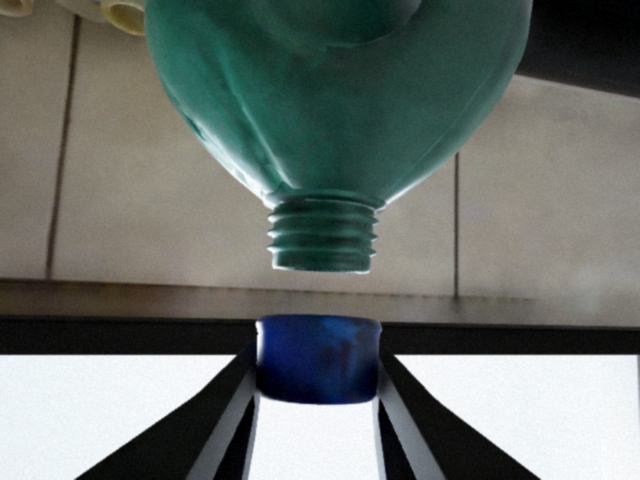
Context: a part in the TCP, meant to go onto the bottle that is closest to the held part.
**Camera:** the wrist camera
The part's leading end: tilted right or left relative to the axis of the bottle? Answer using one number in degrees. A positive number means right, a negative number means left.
-1

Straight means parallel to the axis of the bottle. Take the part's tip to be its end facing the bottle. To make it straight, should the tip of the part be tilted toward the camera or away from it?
The tip should be tilted 10° toward the camera.
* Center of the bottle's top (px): (321, 270)
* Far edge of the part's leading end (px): (318, 324)
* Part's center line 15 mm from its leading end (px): (317, 376)
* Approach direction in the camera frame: [0.05, -0.99, 0.11]
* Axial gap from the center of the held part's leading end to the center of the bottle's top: 13.8 mm
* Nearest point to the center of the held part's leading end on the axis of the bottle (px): (318, 320)
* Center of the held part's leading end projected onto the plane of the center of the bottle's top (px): (321, 270)
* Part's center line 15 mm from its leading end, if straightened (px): (316, 374)
